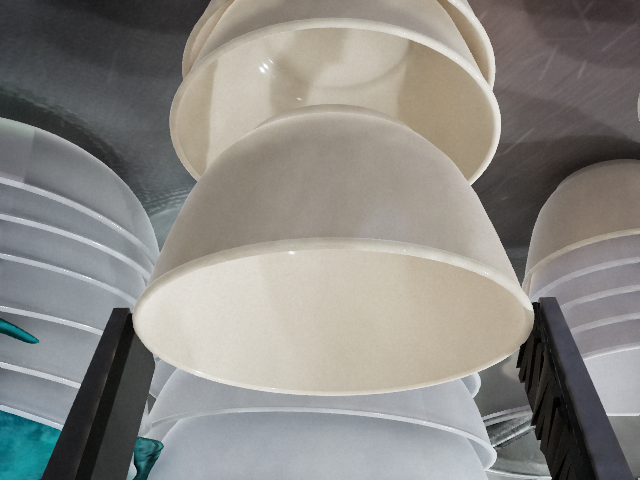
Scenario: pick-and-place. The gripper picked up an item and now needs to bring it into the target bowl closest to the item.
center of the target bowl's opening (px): (334, 145)
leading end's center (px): (331, 164)
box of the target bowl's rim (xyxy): [176, 28, 494, 225]
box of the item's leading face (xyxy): [236, 103, 427, 212]
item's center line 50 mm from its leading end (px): (332, 339)
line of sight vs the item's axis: 55°
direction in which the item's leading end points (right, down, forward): [0.00, -0.88, 0.48]
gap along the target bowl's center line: 10 mm
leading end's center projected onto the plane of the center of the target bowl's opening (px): (332, 133)
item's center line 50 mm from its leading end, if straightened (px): (328, 338)
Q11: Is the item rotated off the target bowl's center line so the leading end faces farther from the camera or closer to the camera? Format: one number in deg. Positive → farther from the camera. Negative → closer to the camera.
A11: -1
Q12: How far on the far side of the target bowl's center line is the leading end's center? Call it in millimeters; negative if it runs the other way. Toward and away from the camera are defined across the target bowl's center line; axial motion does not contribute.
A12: -6
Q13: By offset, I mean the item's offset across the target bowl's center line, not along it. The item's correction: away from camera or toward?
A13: Away from the camera.
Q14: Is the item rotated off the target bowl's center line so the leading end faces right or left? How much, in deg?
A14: left, 1°
